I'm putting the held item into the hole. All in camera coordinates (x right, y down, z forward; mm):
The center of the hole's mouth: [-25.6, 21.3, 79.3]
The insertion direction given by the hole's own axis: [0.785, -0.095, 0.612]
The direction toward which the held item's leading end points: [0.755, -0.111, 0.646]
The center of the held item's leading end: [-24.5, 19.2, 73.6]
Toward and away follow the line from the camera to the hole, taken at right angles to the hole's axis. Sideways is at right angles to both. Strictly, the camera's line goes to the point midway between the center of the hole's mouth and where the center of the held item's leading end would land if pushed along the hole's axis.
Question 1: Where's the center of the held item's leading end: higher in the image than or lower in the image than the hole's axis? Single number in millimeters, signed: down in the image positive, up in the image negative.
-0.7
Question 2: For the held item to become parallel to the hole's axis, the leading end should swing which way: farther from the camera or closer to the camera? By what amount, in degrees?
Closer, 2°
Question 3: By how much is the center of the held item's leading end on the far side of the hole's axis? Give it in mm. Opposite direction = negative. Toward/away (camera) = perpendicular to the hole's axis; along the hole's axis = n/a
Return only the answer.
-5.6
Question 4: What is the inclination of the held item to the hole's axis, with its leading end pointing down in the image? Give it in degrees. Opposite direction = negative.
-2
